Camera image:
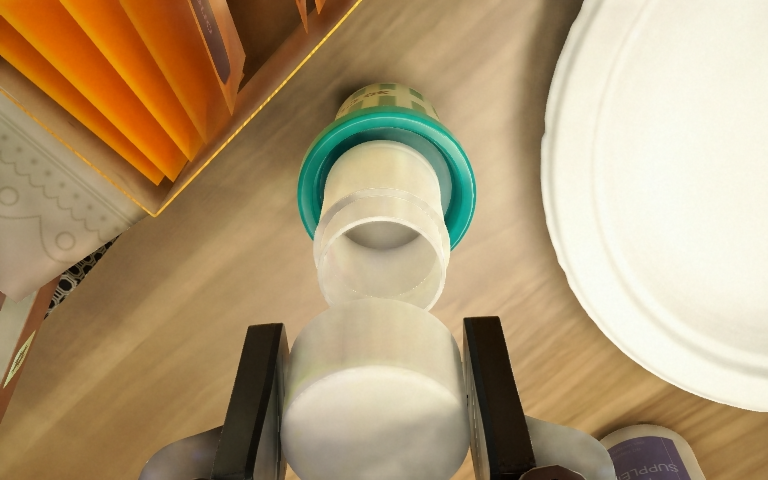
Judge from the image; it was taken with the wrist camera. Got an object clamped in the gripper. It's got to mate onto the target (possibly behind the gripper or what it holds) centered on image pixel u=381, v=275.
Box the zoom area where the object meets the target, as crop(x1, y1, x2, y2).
crop(180, 120, 540, 480)
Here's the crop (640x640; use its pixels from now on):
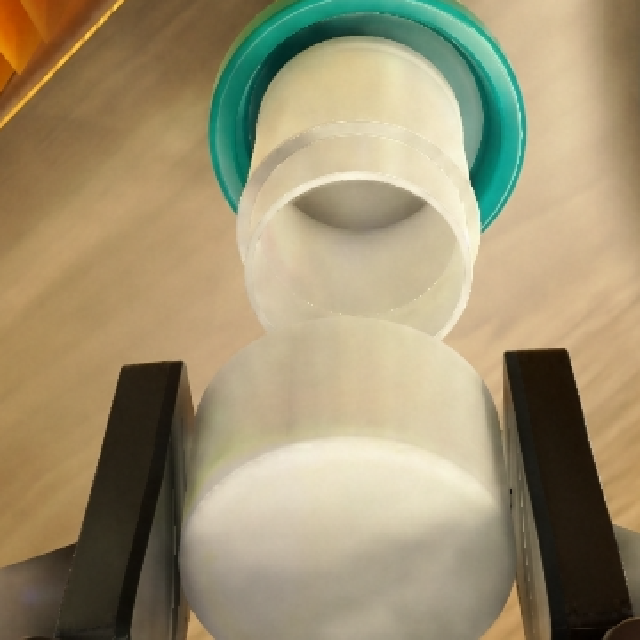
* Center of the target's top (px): (357, 276)
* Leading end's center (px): (346, 440)
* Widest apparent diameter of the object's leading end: 306 px
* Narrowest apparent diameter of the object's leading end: 238 px
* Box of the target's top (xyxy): [243, 171, 473, 373]
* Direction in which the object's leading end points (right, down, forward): [-0.01, -0.51, 0.86]
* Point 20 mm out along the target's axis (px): (354, 360)
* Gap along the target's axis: 35.7 mm
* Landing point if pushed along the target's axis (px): (353, 276)
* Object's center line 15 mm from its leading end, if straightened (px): (343, 532)
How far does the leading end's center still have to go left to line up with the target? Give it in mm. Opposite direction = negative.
-0.5
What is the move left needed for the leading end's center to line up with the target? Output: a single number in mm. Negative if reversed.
-0.5
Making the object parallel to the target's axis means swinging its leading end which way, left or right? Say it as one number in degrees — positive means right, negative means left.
2
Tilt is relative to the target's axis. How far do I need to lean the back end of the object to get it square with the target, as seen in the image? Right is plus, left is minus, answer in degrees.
-2°
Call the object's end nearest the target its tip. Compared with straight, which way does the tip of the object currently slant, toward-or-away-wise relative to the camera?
Toward the camera
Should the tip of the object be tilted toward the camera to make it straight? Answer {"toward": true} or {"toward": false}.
{"toward": false}
